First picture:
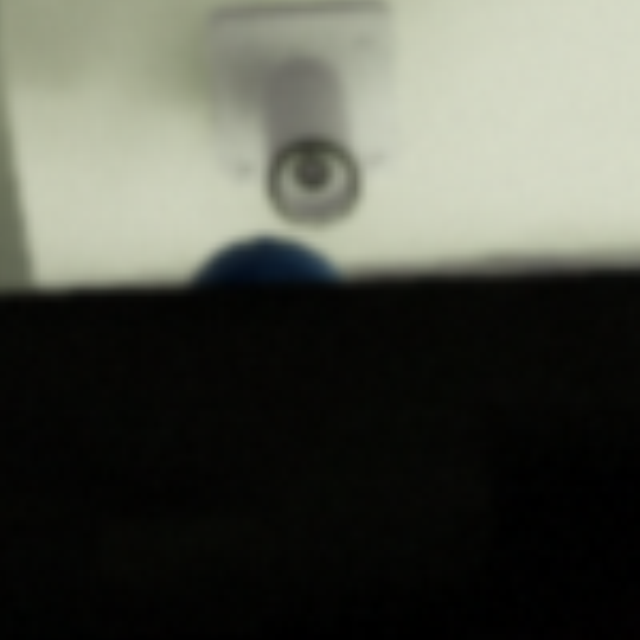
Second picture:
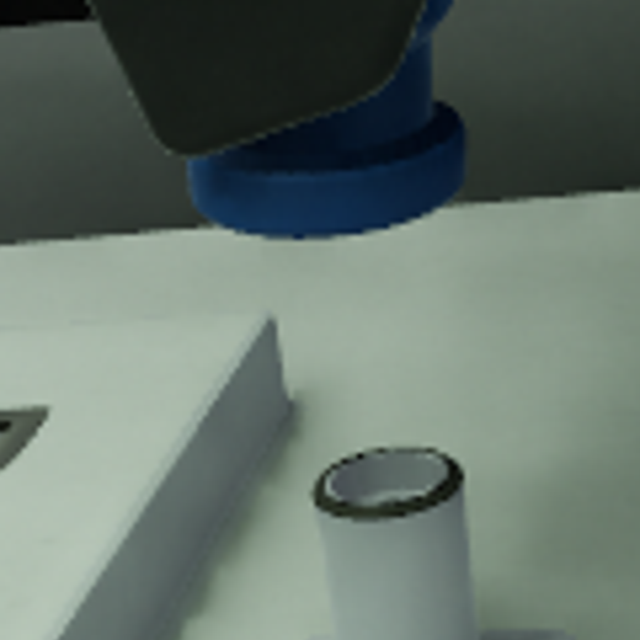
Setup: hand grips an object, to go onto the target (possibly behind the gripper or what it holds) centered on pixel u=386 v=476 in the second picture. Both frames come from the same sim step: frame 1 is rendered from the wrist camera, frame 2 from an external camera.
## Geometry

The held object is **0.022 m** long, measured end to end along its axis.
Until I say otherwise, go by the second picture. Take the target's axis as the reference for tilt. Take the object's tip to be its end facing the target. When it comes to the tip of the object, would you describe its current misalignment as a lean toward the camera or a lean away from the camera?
Away
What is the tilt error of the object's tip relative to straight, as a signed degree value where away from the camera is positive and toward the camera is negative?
+2°
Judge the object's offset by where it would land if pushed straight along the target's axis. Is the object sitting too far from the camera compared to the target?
Yes
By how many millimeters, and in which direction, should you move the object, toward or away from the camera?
5 mm toward the camera
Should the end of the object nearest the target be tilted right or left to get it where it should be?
right
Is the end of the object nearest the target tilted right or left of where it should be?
left
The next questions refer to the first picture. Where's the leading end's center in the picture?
(267, 320)
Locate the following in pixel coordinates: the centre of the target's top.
(314, 186)
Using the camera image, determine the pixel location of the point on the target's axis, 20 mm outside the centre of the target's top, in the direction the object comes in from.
(329, 334)
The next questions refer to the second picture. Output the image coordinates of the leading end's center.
(327, 193)
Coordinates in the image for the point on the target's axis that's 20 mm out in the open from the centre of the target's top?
(339, 106)
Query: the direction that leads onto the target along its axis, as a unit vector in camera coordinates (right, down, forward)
[0.18, 0.82, 0.54]
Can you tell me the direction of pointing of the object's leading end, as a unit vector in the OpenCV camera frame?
[0.10, 0.80, 0.59]
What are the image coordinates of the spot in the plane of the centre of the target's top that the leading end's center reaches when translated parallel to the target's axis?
(360, 440)
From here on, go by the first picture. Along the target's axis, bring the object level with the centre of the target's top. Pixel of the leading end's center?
(261, 215)
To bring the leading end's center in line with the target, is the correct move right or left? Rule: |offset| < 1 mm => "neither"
Right
